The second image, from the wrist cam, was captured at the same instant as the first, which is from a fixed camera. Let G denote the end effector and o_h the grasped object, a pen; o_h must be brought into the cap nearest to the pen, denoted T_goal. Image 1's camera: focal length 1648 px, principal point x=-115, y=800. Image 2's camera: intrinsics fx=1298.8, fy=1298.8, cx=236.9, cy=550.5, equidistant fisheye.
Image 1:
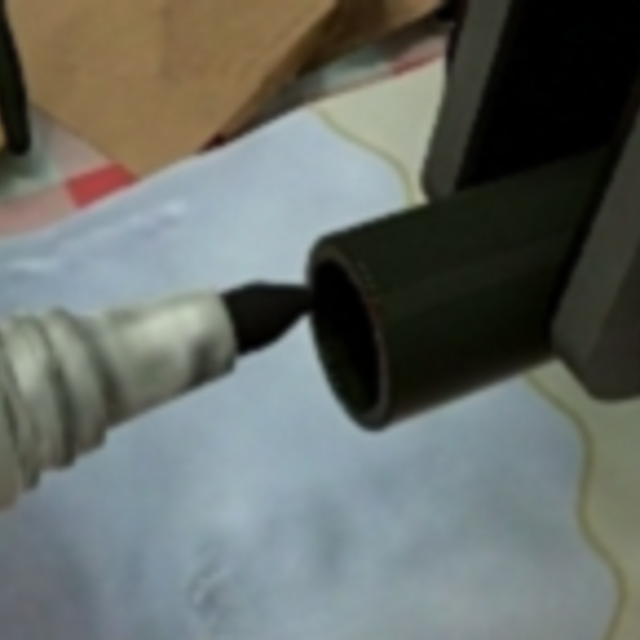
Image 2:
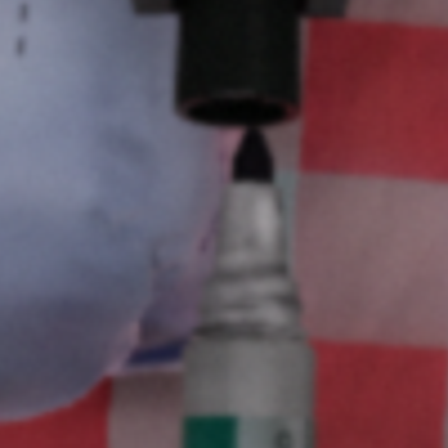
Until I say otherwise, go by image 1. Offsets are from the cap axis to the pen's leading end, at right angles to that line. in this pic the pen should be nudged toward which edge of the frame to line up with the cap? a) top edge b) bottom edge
b

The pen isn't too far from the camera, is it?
No, it isn't.

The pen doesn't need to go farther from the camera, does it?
Yes, it does.

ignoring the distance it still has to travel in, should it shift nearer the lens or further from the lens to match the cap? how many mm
further from the lens, 6.4 mm
